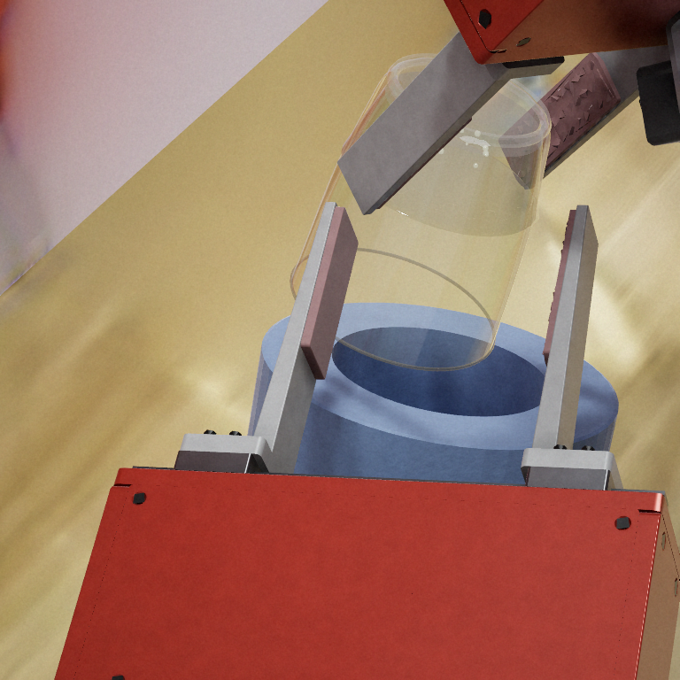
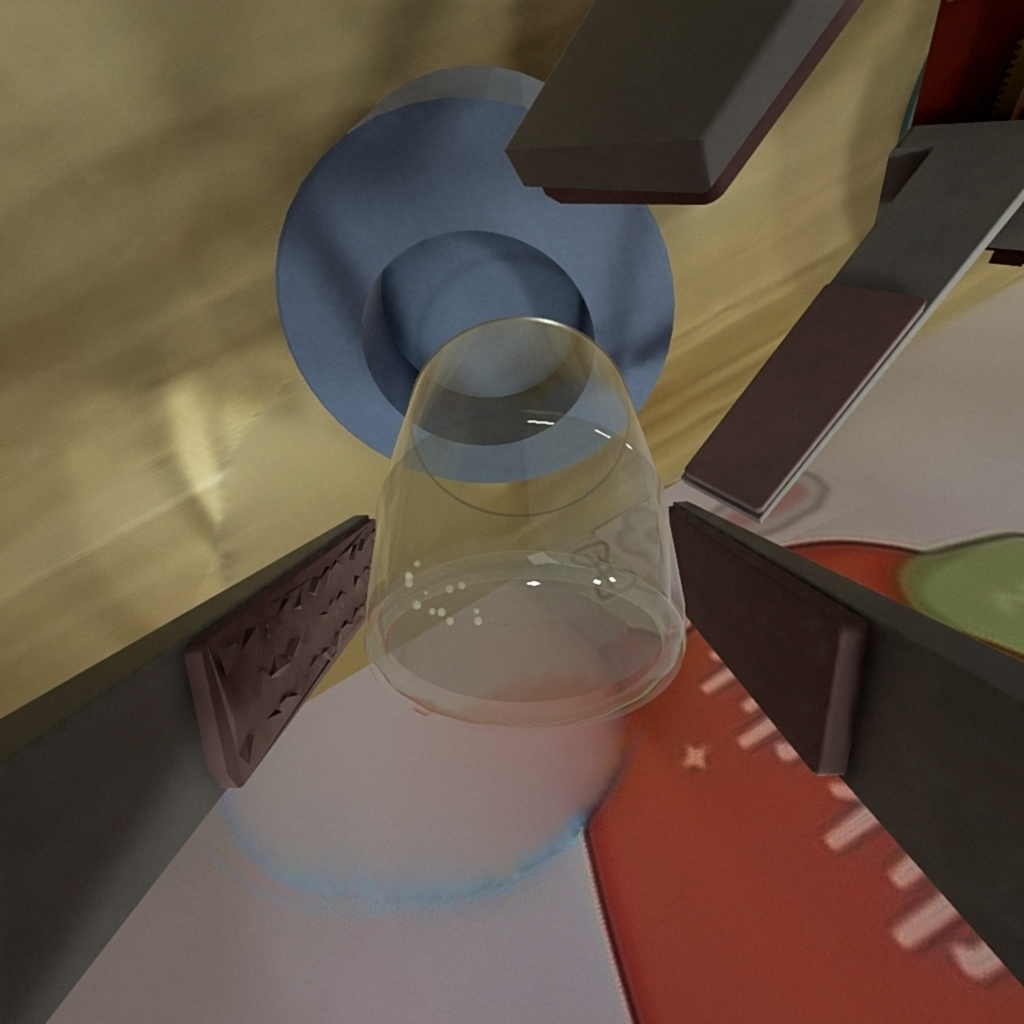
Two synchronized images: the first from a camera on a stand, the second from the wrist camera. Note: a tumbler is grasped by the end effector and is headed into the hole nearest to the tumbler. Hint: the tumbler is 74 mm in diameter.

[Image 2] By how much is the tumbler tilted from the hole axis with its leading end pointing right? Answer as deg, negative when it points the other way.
1
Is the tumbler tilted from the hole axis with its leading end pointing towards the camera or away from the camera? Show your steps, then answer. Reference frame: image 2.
If it were straight, the tumbler would be seen about 42° from end-on
It's seen about 29° from end-on
Its tail end leans 42 - 29 = 13° towards the camera, so its leading end points away from the camera
Answer: Away
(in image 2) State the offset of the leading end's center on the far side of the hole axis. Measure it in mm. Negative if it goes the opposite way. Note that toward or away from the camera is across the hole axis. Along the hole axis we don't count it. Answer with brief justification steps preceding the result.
Image 2: leading end at [519, 433], hole at [479, 362]
Image 1: leading end at [392, 308], hole at [440, 370]
Let g be the gap along the axis, d the offset away from image 2's camera, and s the offset to the right in image 2
s ≈ 14.0 mm
In image 2 it looks 21.0 mm out along the axis: 0.54 g + 0.84 d - 0.08 s = 21.0
In image 1 it looks 17.7 mm out along the axis: 0.93 g + 0.27 d - 0.25 s = 17.7
Solving: g = 18.6 mm, d = 14.4 mm
Answer: 14.4
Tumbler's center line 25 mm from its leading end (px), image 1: [415, 247]
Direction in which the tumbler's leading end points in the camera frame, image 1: [-0.29, 0.82, 0.50]
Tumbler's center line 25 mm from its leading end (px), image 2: [520, 476]
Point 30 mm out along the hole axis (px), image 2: [474, 421]
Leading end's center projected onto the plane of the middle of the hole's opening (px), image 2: [518, 399]
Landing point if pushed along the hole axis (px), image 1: [384, 358]
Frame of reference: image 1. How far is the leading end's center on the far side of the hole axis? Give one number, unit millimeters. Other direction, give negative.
1.4
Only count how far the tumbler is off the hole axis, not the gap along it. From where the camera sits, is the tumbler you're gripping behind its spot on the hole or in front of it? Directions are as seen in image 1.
Behind
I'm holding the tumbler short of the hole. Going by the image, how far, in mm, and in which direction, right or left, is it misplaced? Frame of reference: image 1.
20.0 mm, left
